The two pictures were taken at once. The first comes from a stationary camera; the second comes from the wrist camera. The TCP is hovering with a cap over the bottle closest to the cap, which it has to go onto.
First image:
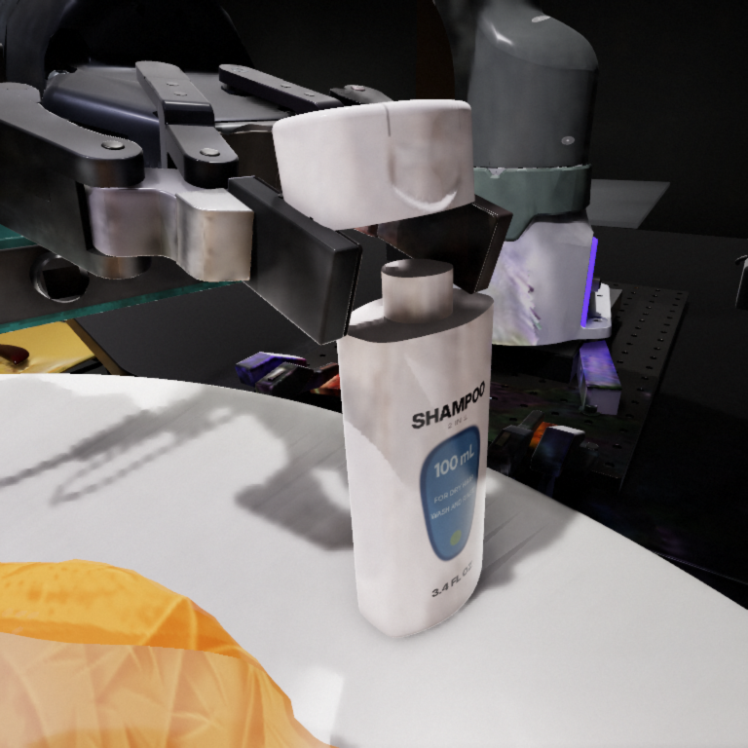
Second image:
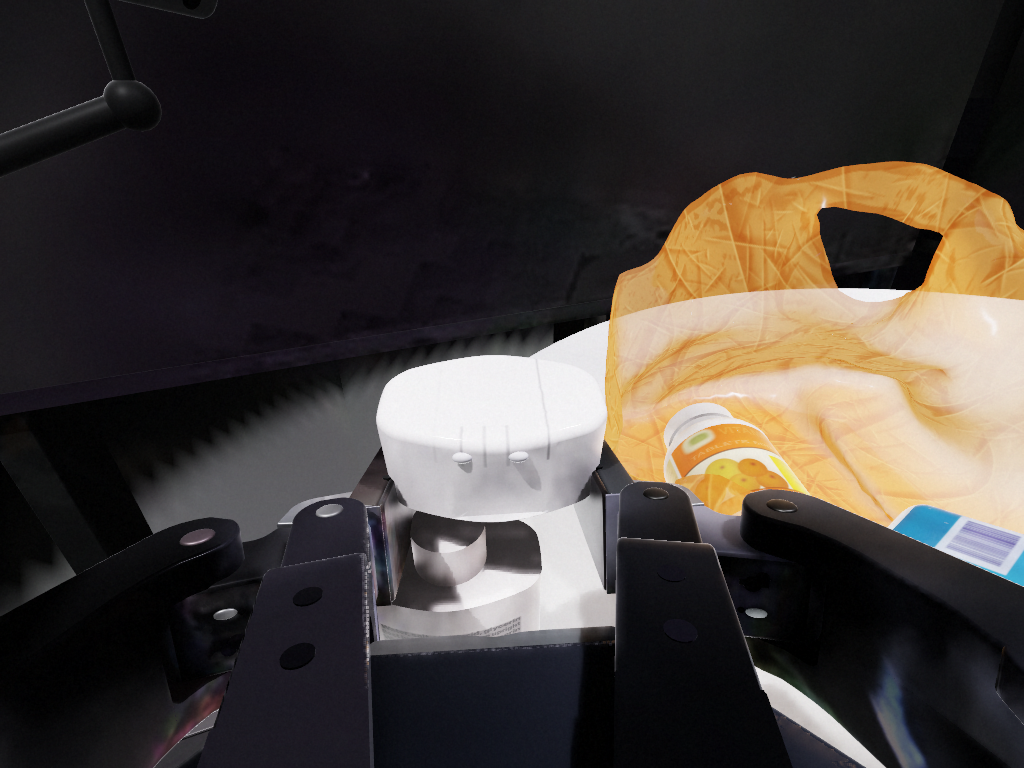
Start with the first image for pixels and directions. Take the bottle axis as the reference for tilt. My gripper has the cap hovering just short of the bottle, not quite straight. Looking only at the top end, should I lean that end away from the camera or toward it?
Toward the camera.
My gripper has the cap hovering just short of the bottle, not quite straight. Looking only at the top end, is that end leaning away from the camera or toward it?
Away from the camera.
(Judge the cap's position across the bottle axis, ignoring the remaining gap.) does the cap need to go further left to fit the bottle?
no
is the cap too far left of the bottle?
yes
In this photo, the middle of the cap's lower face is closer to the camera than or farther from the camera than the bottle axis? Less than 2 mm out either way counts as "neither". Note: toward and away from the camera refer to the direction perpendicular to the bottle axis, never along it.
closer
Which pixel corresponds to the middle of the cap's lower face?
[386, 214]
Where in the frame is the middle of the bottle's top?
[416, 267]
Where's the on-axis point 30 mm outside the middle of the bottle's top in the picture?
[414, 137]
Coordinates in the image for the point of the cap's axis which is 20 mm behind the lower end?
[376, 117]
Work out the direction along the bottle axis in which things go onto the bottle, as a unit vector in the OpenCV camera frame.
[0.05, 0.91, 0.42]
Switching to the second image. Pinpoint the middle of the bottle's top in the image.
[447, 522]
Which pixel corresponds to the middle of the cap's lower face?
[494, 467]
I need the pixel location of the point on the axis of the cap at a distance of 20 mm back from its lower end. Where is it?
[492, 397]
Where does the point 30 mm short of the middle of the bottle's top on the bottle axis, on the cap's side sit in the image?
[436, 419]
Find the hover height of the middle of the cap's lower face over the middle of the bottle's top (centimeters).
1.47 cm
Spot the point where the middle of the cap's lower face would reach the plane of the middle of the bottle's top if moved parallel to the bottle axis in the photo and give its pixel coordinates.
[495, 514]
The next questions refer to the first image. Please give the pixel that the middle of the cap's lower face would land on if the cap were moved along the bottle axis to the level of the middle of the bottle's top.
[388, 278]
